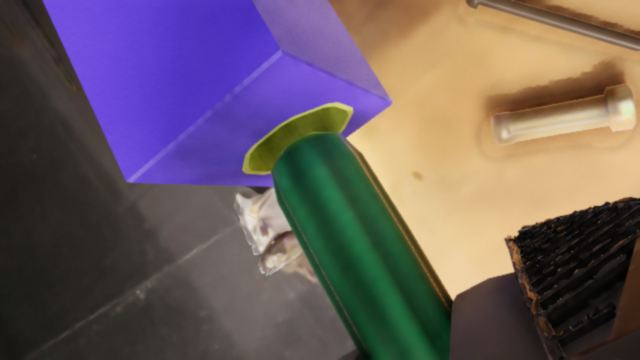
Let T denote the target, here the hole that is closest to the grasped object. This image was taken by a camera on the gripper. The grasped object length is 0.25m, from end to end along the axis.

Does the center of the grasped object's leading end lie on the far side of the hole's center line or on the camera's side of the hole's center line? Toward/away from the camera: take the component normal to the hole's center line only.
Camera's side
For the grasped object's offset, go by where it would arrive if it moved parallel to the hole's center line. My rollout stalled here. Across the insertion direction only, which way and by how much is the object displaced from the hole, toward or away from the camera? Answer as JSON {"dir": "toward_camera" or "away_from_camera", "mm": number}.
{"dir": "toward_camera", "mm": 2}
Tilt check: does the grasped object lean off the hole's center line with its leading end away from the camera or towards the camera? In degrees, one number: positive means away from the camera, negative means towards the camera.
-6
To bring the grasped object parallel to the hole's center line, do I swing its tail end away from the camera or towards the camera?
Towards
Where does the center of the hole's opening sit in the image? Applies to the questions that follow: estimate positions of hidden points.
(298, 140)
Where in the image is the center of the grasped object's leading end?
(299, 143)
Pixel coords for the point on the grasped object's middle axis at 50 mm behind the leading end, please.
(408, 331)
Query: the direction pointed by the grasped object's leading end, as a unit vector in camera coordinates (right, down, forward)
[-0.49, -0.86, 0.16]
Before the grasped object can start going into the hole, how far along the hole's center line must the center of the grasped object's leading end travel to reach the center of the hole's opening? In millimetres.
1 mm
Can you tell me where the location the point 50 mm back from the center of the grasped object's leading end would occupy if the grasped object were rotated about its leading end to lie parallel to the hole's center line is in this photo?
(409, 334)
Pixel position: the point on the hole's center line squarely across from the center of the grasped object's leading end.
(301, 145)
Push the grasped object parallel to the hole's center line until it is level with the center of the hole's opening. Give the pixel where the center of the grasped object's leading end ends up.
(297, 138)
